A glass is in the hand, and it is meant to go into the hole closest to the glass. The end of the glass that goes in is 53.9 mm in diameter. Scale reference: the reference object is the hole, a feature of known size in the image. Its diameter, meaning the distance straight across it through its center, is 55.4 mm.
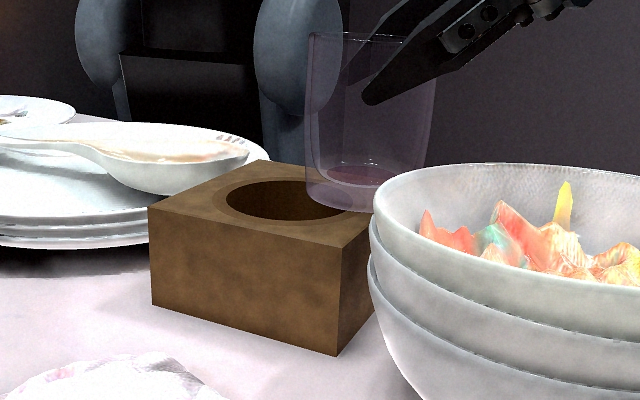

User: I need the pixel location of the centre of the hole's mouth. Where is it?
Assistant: (289, 198)
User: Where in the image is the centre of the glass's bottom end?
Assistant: (360, 195)
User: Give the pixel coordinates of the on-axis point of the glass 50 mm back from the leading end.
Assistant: (370, 83)
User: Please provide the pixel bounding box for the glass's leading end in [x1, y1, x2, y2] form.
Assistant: [306, 180, 415, 213]
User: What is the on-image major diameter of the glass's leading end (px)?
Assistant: 110 px
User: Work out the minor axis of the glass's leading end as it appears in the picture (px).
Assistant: 32 px
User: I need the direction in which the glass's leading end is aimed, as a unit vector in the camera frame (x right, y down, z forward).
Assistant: [-0.06, 0.95, 0.31]
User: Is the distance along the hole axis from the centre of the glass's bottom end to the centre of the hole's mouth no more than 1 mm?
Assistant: yes
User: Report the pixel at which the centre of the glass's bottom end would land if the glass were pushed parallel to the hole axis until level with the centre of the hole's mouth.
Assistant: (360, 197)
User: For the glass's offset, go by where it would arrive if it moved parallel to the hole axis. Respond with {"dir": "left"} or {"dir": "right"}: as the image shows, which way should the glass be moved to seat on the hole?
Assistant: {"dir": "left"}
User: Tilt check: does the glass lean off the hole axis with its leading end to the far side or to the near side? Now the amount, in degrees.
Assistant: near side, 1 degree
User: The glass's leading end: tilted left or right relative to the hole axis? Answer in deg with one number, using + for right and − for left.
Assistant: -1
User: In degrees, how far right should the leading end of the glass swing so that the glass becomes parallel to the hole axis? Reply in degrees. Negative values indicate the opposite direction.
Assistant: 1
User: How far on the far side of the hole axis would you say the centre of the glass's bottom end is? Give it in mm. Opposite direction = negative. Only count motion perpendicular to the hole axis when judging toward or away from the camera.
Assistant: 6.6
